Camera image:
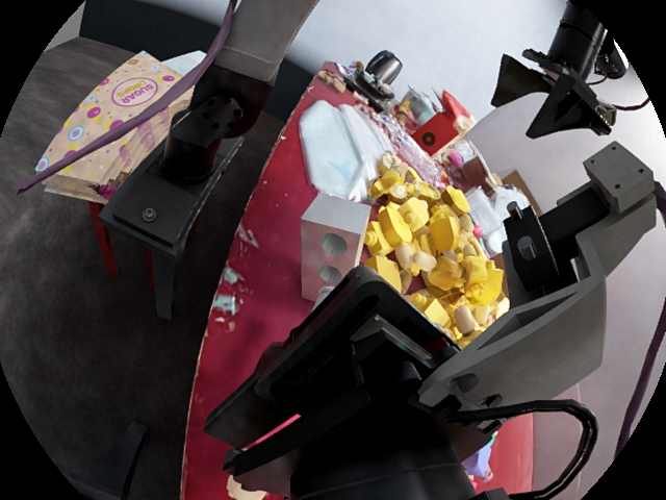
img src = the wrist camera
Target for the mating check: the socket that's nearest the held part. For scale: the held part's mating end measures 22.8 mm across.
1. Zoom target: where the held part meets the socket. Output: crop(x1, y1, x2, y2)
crop(290, 240, 400, 350)
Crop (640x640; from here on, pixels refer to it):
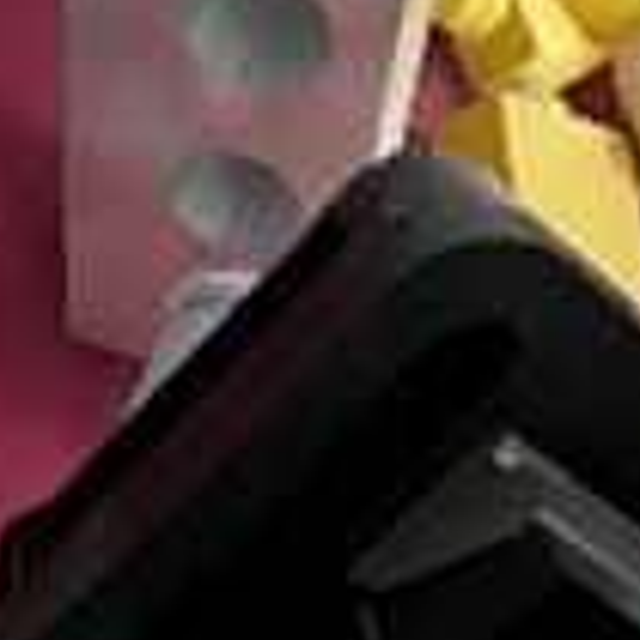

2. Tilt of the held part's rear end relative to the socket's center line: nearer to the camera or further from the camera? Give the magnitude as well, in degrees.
0 degrees

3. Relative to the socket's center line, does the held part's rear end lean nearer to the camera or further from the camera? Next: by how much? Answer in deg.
0 degrees

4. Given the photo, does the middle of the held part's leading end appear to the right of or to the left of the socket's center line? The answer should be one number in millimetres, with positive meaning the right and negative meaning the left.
9.1

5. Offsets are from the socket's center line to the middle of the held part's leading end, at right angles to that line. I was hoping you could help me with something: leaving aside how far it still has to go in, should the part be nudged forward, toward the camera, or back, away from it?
back

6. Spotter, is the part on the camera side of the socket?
Yes

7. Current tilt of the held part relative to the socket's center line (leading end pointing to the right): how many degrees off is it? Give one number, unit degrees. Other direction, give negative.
1

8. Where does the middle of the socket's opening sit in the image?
(233, 203)

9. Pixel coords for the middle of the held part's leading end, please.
(249, 318)

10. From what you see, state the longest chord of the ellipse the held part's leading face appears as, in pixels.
156 px

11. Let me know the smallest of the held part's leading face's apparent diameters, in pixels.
90 px

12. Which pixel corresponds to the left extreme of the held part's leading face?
(175, 287)

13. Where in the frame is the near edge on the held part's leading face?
(269, 274)

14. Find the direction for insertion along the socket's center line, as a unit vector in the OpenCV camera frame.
[0.30, -0.64, 0.71]

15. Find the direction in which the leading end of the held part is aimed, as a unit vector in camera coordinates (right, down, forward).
[0.31, -0.63, 0.71]

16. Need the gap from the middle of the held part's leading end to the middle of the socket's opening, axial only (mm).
25.6 mm

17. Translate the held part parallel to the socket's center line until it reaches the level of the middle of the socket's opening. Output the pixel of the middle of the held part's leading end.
(298, 196)

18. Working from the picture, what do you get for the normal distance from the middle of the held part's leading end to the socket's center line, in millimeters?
12.0 mm

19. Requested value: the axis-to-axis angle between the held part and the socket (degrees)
1 degree
